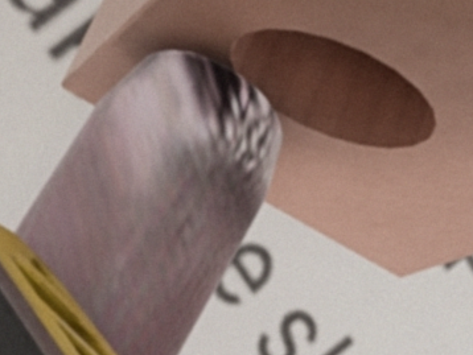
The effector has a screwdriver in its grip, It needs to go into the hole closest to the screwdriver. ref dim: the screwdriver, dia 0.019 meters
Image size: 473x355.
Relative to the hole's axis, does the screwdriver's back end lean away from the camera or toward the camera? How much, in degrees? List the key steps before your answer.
Leading end at (217, 90)
20 mm back along its center line: (122, 249)
If it were straight, that would be at (139, 264)
The difference has a component of 4.9 px toward the camera
At about 3.05 px/mm, that's 4.9 / 3.05 = 1.6 mm
Its back end leans asin(1.6 / 20) = 5° that way, so its leading end points away from the camera
Answer: 5° toward
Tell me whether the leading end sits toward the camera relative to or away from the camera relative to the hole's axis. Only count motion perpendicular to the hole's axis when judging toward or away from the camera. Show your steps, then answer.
Leading end at (217, 90), hole at (331, 90)
Gap along the axis ≈ 0.1 mm
Pushed straight in, it lands at (218, 89)
Its miss has a component of 44.2 px away from the camera
Scale that way ≈ 4.18 px/mm
Offset = 44.2 / 4.18 = 10.6 mm
Answer: Away
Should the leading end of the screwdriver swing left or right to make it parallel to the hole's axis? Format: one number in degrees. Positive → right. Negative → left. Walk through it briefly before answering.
Leading end at (217, 90)
20 mm back along its center line: (122, 249)
If it were straight, that would be at (139, 264)
The difference has a component of 21.1 px left
At about 10.45 px/mm, that's 21.1 / 10.45 = 2.0 mm
Its back end leans asin(2.0 / 20) = 6° that way, so its leading end points right
Answer: -6
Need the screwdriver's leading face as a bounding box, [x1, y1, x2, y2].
[151, 39, 286, 140]
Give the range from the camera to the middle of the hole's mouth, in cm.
15.1 cm
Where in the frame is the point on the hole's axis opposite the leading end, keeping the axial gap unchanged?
(330, 91)
